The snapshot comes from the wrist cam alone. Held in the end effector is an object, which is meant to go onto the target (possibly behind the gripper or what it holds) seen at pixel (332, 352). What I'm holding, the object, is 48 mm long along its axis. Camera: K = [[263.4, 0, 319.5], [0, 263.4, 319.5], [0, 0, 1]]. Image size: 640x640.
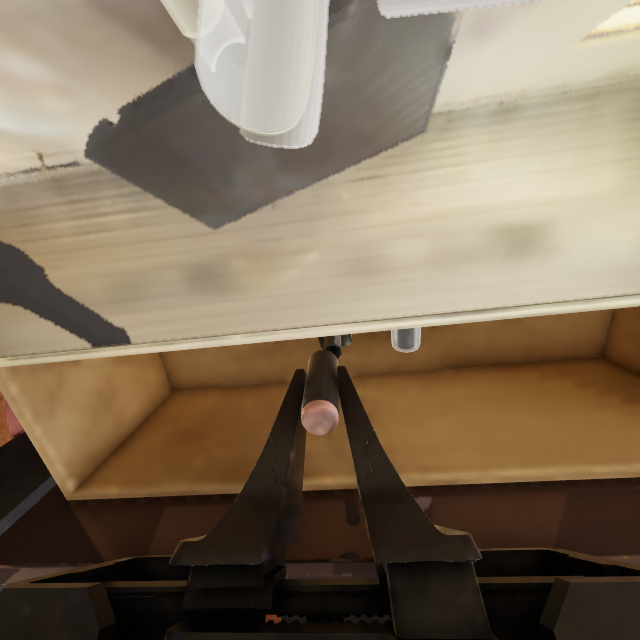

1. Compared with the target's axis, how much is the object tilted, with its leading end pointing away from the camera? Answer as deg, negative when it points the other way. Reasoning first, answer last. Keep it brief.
If it were straight, the object would be seen about 29° from end-on
It's seen about 30° from end-on
Its tail end leans 30 - 29 = 1° away from the camera, so its leading end points toward the camera
Final answer: -1

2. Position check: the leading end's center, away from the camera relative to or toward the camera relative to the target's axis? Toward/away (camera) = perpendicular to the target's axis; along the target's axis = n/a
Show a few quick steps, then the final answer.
Leading end at (323, 363), target at (332, 352)
Gap along the axis ≈ 25.1 mm
Pushed straight on, it lands at (324, 344)
Its miss has a component of 6.7 px toward the camera
Scale that way ≈ 1.36 px/mm
Offset = 6.7 / 1.36 = 4.9 mm
Final answer: toward

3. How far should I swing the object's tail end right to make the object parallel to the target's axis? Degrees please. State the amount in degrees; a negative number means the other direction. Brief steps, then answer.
Leading end at (323, 363)
30 mm back along its center line: (321, 395)
If it were straight, that would be at (320, 394)
The difference has a component of 0.9 px right
At about 2.15 px/mm, that's 0.9 / 2.15 = 0.4 mm
Its tail end leans asin(0.4 / 30) = 1° that way, so its leading end points left
Final answer: -1
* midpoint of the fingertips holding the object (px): (318, 371)
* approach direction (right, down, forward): [0.06, -0.33, 0.94]
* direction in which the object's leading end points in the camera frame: [0.04, -0.35, 0.94]
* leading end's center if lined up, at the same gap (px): (331, 371)
